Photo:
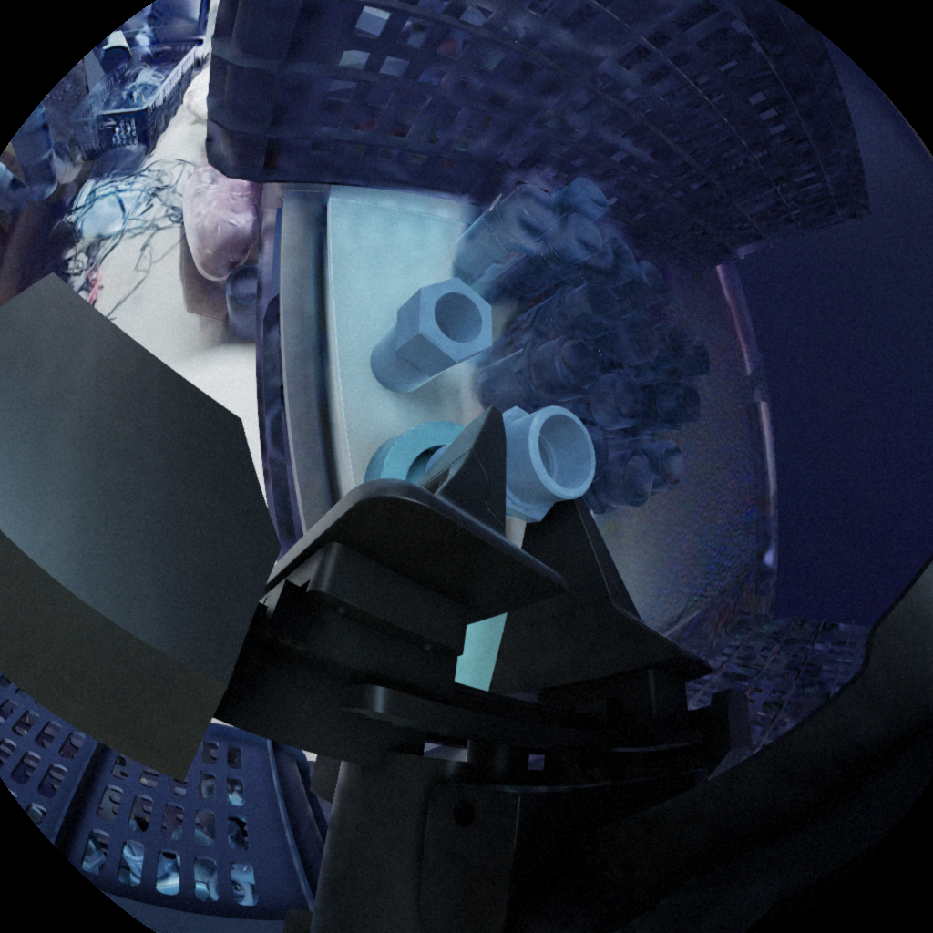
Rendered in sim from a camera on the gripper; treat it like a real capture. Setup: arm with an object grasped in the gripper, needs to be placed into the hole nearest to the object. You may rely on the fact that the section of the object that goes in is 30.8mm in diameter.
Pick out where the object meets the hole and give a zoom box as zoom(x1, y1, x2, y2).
zoom(360, 340, 640, 620)
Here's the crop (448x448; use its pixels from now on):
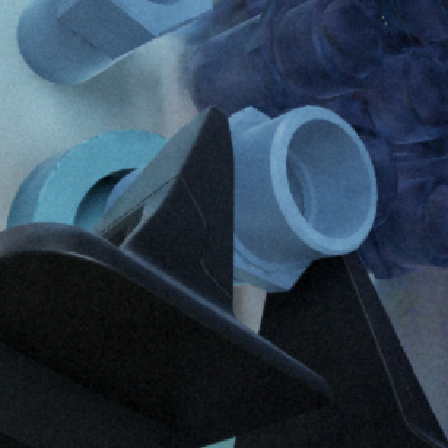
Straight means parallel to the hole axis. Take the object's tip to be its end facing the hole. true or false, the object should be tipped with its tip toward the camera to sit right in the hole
false
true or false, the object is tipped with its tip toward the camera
true
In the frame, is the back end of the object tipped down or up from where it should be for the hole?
up
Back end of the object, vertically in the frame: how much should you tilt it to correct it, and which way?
8°, down
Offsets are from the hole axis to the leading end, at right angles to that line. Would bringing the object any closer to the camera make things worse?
No
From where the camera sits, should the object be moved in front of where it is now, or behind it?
in front
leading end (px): [159, 230]
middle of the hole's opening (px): [137, 237]
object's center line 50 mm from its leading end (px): [307, 185]
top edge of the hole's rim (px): [134, 167]
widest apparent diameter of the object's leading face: 129 px
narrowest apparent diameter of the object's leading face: 109 px
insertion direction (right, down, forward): [-0.49, 0.06, 0.87]
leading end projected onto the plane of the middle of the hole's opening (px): [149, 231]
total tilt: 8°
